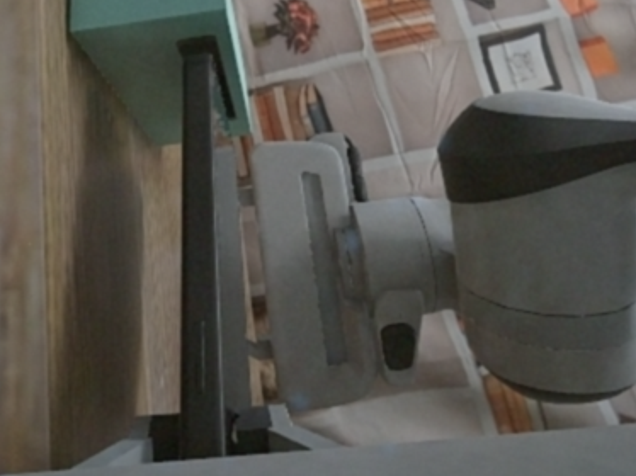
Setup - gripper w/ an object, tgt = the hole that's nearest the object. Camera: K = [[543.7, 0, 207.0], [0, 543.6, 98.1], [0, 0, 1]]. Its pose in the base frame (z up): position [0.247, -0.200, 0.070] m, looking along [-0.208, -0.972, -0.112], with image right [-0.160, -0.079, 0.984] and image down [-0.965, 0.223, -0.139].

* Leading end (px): [212, 105]
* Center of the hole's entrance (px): [211, 86]
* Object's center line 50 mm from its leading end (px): [216, 206]
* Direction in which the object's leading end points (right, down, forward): [-0.02, -0.79, 0.61]
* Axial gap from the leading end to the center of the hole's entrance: 10.8 mm
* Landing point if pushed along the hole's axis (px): [210, 84]
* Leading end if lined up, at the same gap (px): [213, 108]
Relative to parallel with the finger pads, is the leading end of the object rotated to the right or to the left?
Right
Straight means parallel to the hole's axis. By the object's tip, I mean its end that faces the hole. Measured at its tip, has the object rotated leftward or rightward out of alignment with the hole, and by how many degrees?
Rightward, 3°
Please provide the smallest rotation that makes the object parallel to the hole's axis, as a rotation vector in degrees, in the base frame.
[1, 1, 15]
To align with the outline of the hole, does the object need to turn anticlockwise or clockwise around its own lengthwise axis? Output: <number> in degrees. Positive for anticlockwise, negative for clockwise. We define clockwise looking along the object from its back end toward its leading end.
0
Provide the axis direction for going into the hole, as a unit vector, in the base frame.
[0.81, -0.58, 0.00]
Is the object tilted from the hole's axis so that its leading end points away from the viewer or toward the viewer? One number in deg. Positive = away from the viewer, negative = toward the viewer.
15
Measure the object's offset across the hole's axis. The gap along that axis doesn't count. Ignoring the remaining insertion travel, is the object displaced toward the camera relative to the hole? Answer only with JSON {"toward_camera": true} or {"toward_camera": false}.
{"toward_camera": true}
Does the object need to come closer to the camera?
No.
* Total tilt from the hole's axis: 15 degrees
